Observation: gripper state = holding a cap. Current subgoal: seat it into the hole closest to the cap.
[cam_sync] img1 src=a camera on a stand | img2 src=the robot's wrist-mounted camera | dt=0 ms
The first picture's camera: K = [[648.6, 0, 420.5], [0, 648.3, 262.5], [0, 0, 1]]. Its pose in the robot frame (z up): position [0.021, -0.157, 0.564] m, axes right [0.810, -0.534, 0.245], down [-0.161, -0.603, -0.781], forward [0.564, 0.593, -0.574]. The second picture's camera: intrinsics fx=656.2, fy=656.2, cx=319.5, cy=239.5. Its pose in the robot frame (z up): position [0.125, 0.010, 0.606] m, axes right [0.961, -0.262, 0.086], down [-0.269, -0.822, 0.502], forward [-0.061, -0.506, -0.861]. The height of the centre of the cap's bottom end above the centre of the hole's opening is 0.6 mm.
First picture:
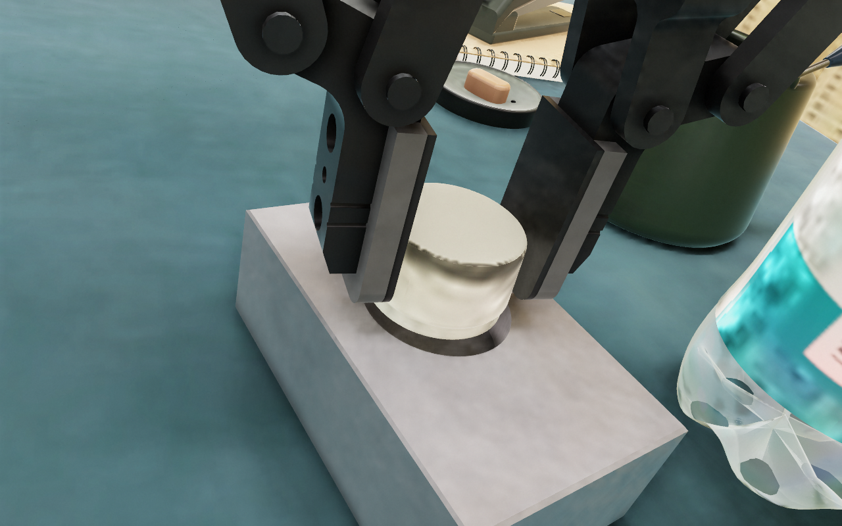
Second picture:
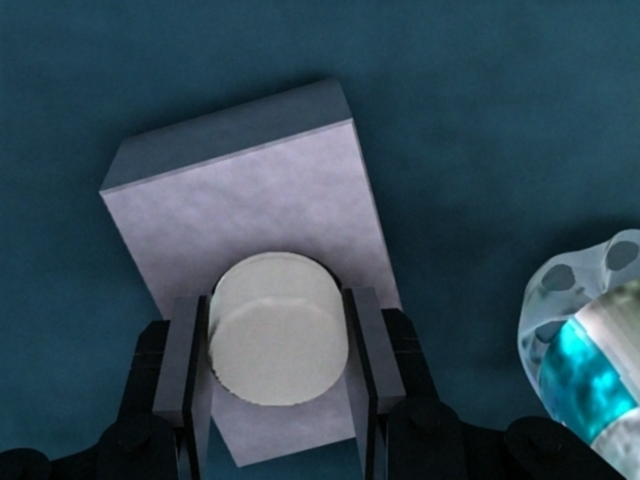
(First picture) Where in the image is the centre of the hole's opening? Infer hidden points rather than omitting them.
[437, 300]
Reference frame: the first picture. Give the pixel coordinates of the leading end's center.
[433, 291]
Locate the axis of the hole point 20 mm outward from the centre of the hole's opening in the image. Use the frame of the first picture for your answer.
[463, 224]
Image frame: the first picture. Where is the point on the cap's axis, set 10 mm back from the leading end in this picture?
[445, 255]
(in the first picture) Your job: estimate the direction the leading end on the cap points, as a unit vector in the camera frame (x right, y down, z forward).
[-0.24, 0.78, 0.57]
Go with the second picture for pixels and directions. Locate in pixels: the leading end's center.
[276, 305]
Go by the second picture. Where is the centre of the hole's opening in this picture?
[278, 310]
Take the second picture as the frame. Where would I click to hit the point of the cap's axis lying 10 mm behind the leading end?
[277, 331]
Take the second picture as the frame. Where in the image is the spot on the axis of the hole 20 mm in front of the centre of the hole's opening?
[281, 366]
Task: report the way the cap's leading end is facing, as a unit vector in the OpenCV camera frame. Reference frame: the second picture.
[-0.08, -0.50, 0.86]
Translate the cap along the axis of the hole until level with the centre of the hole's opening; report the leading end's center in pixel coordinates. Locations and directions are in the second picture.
[276, 303]
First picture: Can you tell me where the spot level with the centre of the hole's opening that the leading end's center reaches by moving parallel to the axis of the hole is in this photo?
[433, 293]
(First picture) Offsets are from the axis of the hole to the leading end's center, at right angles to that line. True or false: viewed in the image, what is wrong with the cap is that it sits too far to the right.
False
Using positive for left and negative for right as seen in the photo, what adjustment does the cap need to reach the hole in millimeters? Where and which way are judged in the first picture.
-1 mm
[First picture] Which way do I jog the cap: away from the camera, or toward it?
toward
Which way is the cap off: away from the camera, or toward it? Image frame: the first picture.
away
